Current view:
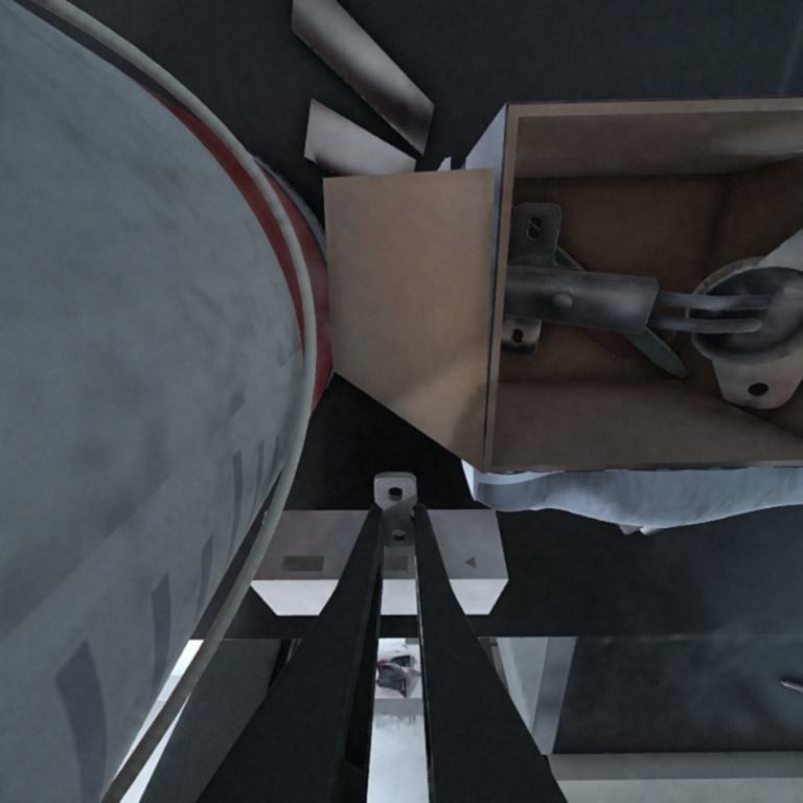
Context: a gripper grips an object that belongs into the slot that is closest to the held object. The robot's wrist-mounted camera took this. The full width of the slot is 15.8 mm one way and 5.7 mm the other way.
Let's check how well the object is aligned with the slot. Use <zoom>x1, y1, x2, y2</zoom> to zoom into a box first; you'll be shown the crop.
<zoom>320, 450, 490, 620</zoom>
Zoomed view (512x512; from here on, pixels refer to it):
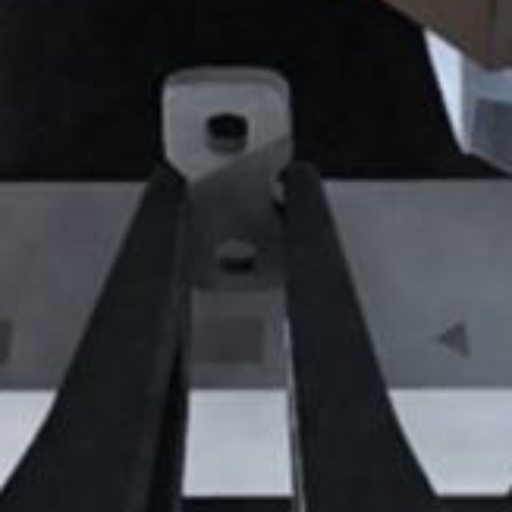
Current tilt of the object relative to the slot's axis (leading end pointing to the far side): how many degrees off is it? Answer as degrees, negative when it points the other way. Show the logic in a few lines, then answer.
If it were straight, the object would be seen about 23° from end-on
It's seen about 27° from end-on
Its back end leans 27 - 23 = 4° to the far side, so its leading end points to the near side
Answer: -4
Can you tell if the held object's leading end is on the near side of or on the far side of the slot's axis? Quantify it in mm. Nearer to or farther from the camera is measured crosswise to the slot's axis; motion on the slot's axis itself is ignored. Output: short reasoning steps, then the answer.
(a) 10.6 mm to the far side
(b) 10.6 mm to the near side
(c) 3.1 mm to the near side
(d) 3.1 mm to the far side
Leading end at (238, 286), slot at (202, 340)
Gap along the axis ≈ 23.2 mm
Pushed straight in, it lands at (240, 362)
Its miss has a component of 25.2 px to the near side
Scale that way ≈ 8.1 px/mm
Offset = 25.2 / 8.1 = 3.1 mm
Answer: c
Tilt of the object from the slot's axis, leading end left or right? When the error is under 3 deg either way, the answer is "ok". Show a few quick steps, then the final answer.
Leading end at (238, 286)
30 mm back along its center line: (228, 132)
If it were straight, that would be at (235, 151)
The difference has a component of 5.3 px left
At about 10.83 px/mm, that's 5.3 / 10.83 = 0.5 mm
Its back end leans asin(0.5 / 30) = 1° that way, so its leading end points right
Answer: ok
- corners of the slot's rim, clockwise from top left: (141, 318), (264, 317), (264, 363), (139, 363)
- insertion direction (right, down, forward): [0.01, 0.69, 0.72]
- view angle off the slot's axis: 20 deg
